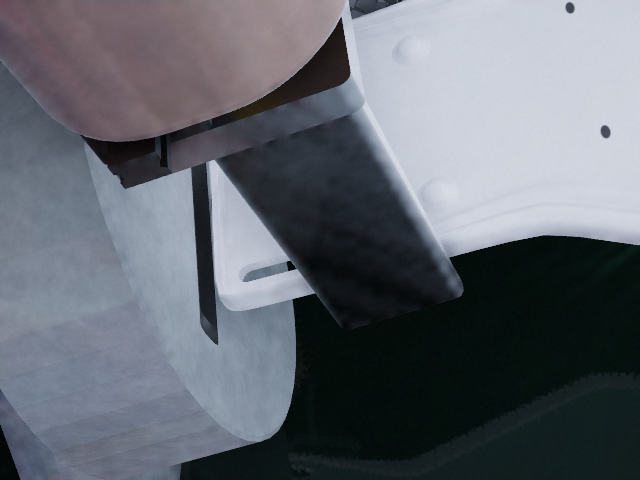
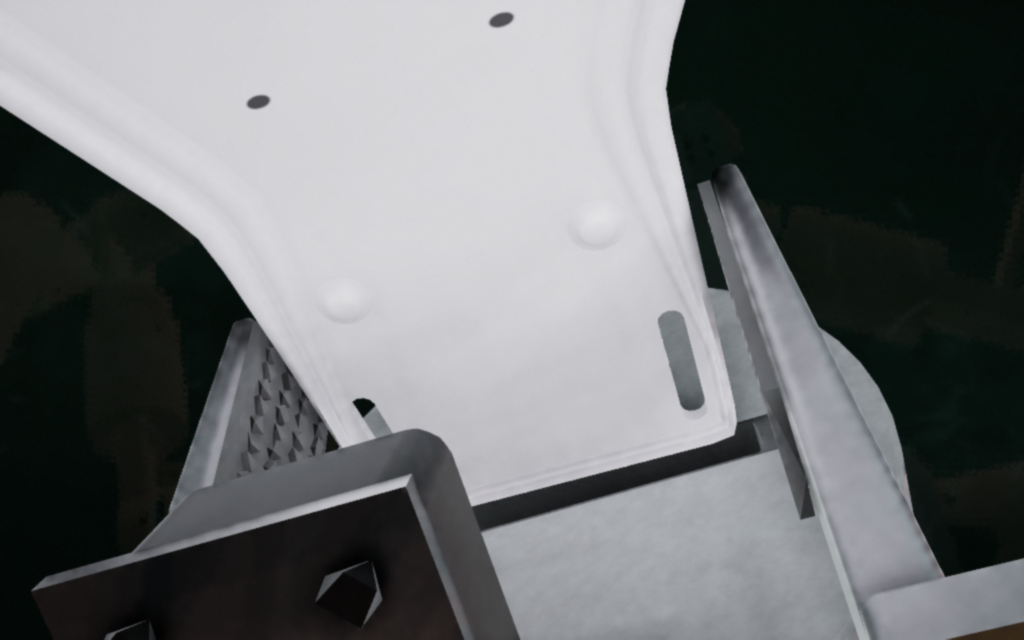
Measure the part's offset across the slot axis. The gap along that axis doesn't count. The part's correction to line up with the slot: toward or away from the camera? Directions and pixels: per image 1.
Toward

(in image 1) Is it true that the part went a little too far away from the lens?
Yes

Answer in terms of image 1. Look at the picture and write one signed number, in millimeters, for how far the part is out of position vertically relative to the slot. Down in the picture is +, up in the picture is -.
+1 mm
